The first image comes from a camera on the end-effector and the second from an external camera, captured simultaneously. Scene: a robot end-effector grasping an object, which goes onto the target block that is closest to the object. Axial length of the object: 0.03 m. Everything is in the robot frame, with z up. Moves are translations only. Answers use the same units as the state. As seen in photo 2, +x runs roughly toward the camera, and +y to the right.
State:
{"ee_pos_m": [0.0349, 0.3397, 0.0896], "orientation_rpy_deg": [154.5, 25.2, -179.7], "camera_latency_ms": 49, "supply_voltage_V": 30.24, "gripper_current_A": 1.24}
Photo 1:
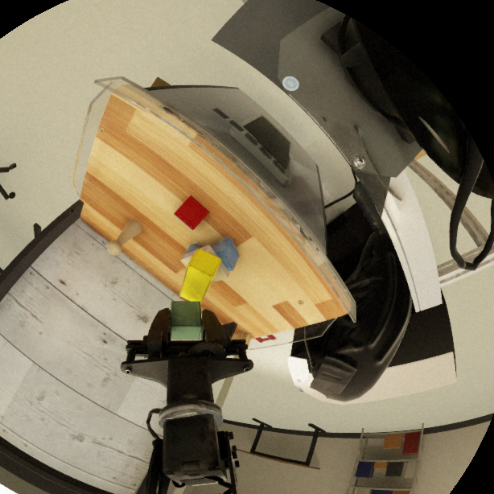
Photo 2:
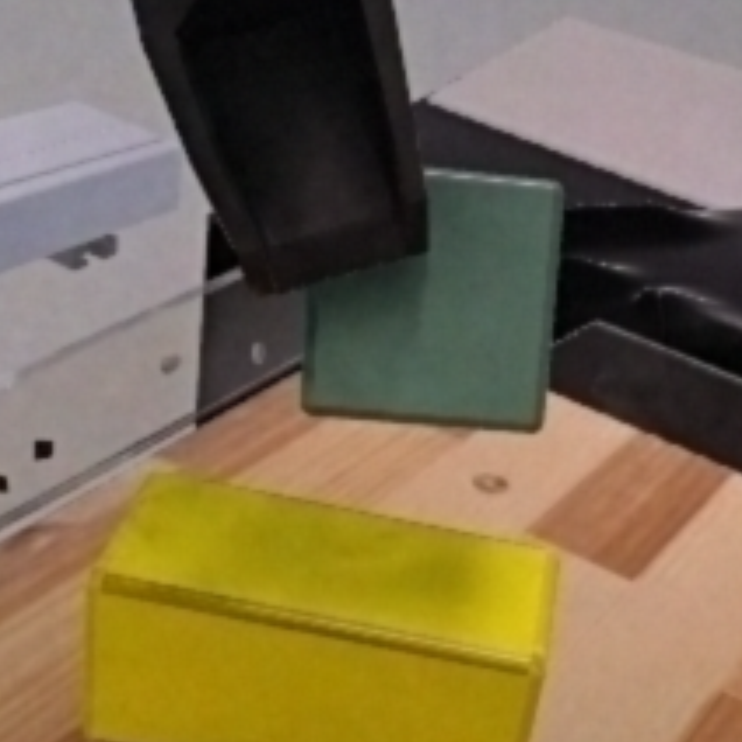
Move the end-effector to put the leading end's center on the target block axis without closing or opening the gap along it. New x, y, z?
[0.0353, 0.3323, 0.0896]
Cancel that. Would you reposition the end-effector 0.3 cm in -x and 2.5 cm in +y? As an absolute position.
[0.0319, 0.3647, 0.0896]
